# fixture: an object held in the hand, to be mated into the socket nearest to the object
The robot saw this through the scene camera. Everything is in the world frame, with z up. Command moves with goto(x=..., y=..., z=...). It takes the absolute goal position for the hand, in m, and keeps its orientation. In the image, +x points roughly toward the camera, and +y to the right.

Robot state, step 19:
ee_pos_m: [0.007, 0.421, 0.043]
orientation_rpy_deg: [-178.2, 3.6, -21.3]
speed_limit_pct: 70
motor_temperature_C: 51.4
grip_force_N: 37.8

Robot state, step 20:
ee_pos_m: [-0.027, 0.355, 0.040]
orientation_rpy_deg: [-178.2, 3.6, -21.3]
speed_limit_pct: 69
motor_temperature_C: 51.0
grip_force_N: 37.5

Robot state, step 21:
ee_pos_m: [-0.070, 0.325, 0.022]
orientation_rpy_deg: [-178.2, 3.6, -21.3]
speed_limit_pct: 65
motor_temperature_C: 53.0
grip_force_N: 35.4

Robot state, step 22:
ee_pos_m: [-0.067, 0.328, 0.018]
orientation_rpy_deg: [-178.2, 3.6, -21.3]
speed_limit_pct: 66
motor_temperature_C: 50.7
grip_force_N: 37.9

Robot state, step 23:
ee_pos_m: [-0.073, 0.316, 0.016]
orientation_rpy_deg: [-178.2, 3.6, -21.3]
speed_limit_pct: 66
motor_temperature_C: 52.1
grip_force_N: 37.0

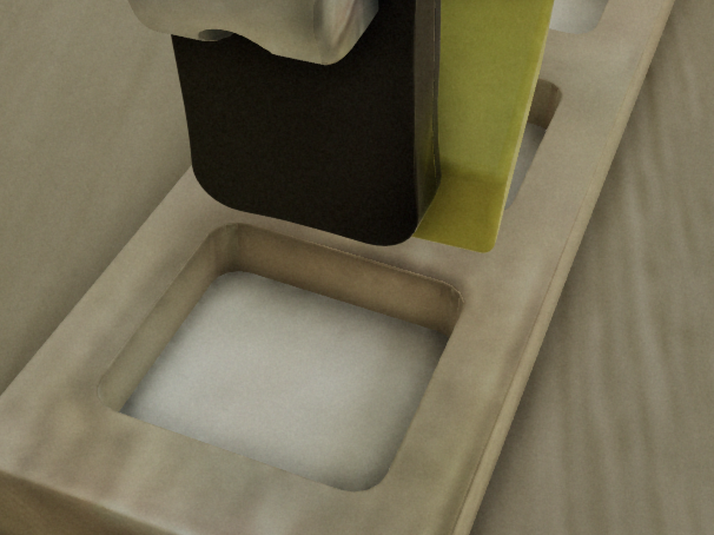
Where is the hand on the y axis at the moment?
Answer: 0.316
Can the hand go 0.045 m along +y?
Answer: goto(x=-0.073, y=0.361, z=0.016)
